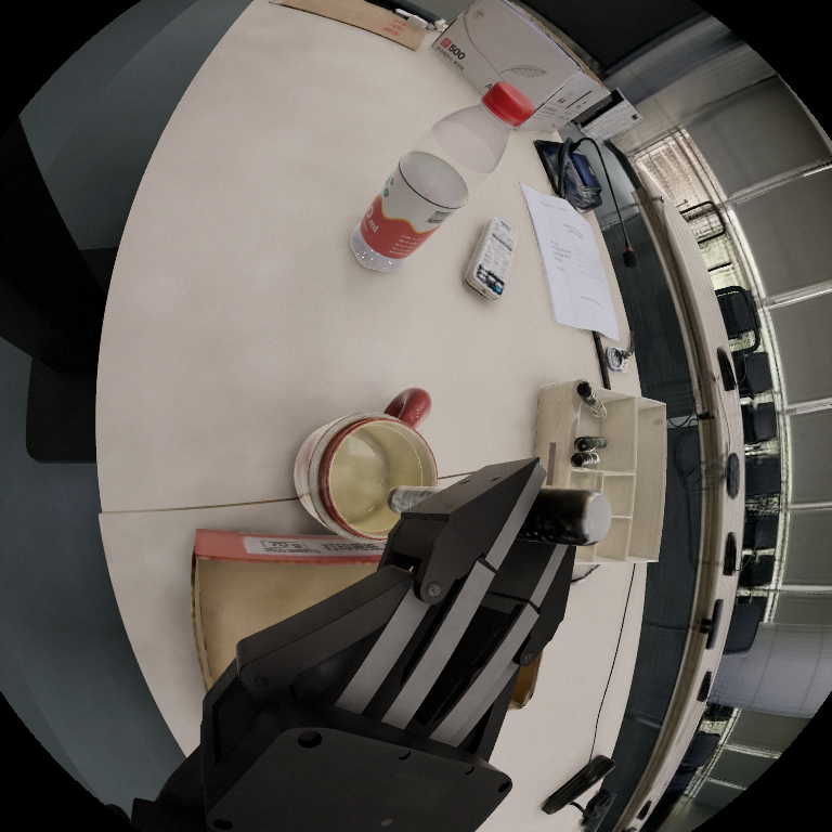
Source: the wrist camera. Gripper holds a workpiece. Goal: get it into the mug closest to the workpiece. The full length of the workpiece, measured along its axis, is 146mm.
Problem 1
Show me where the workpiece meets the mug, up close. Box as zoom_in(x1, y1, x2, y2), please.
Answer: zoom_in(260, 360, 500, 600)
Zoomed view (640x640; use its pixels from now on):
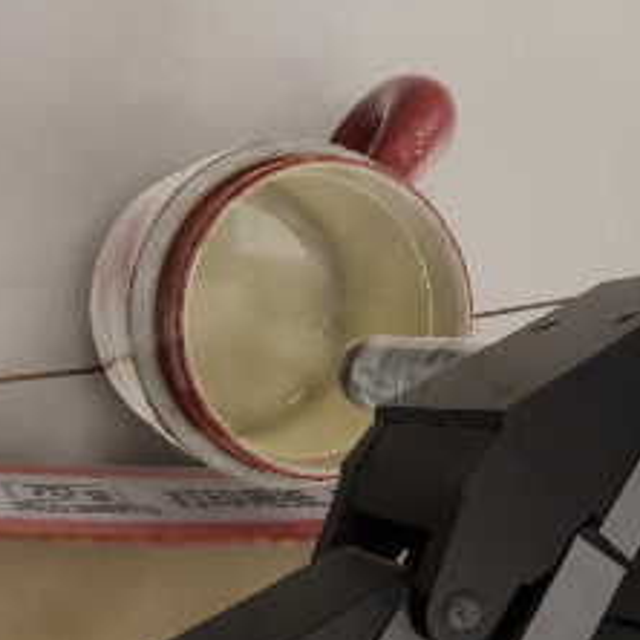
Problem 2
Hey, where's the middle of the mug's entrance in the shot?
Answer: [336, 320]
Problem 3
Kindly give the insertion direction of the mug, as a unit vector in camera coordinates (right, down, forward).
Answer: [-0.48, 0.12, 0.87]
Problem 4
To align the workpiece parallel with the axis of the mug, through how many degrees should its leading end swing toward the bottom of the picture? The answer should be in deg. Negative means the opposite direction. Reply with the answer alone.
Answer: -1.7
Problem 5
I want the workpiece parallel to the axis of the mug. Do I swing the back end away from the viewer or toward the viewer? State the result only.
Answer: away
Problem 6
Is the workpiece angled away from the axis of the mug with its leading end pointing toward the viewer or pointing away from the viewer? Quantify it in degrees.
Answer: 3.1° away
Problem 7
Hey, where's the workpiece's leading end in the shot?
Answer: [360, 371]
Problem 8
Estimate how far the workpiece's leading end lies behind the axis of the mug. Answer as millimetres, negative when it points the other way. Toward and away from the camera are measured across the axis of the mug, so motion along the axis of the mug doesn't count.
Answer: 7.2
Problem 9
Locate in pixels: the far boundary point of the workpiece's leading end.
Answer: [389, 375]
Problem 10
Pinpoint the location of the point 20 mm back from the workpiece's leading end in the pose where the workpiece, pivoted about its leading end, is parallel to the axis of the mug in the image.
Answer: [400, 379]
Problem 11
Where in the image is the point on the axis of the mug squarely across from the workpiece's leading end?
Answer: [340, 320]
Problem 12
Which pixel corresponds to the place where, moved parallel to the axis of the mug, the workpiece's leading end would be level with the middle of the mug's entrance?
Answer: [356, 370]
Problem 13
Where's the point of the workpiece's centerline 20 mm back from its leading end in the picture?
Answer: [395, 376]
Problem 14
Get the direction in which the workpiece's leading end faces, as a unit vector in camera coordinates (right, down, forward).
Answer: [-0.44, 0.17, 0.88]
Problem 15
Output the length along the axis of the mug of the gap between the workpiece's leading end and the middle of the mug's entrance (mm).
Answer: 2.5
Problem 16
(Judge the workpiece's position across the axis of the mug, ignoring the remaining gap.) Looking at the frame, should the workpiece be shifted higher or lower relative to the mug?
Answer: Higher
